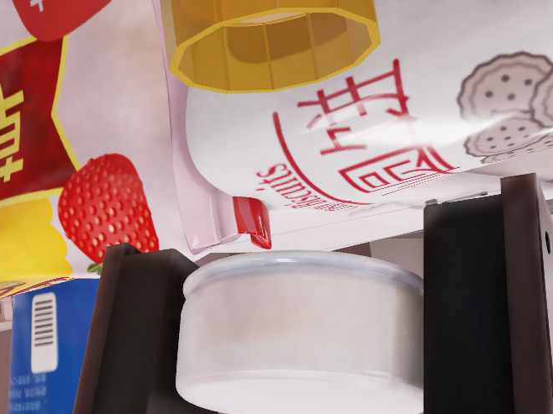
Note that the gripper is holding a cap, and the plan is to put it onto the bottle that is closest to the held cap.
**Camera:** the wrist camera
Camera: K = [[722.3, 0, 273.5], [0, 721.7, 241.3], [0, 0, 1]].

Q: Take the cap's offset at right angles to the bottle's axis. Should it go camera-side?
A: Yes.

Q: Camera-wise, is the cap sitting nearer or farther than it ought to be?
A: farther

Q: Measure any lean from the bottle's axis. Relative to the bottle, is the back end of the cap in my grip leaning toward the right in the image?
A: No

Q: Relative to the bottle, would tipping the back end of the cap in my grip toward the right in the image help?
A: Yes

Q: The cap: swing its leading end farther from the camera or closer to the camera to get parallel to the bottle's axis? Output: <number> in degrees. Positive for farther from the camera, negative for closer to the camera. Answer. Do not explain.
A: -16

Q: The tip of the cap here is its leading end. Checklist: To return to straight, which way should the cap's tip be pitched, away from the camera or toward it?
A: The tip should be pitched 16° toward the camera.
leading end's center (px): (307, 295)
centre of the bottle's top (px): (275, 56)
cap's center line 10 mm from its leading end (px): (305, 357)
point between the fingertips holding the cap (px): (316, 232)
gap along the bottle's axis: 37.0 mm
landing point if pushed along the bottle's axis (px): (275, 71)
